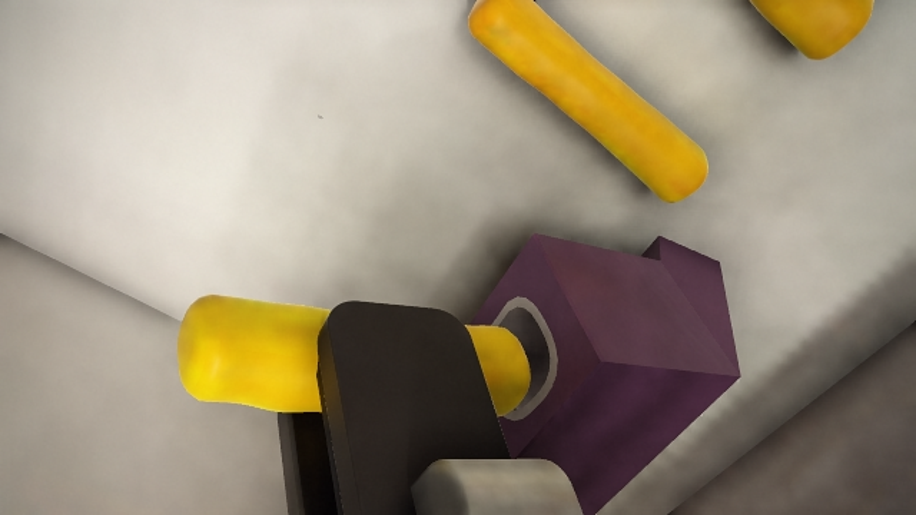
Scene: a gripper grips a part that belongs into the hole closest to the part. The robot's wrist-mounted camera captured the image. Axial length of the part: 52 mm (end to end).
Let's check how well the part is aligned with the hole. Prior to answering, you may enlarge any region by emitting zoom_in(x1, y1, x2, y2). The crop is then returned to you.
zoom_in(150, 5, 660, 515)
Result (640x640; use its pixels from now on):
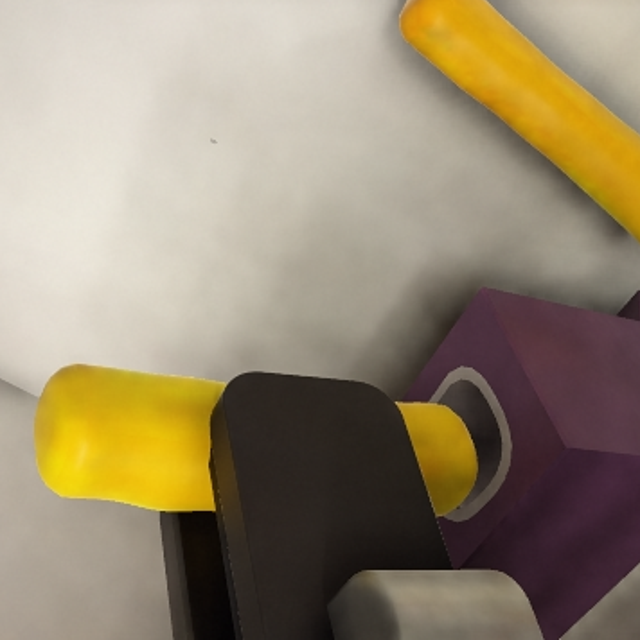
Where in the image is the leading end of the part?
[454, 461]
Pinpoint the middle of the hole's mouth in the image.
[458, 442]
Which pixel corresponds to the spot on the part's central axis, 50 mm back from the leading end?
[64, 428]
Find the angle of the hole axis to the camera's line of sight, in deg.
53 deg
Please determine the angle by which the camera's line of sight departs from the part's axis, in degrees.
54 deg
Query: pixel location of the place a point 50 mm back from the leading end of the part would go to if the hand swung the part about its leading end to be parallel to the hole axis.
[67, 425]
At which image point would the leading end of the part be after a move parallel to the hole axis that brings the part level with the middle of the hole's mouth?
[490, 464]
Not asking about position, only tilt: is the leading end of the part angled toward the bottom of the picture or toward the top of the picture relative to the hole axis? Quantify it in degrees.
0 deg
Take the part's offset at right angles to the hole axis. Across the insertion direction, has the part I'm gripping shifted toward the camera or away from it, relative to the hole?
It has shifted toward the camera.
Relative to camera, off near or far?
Near
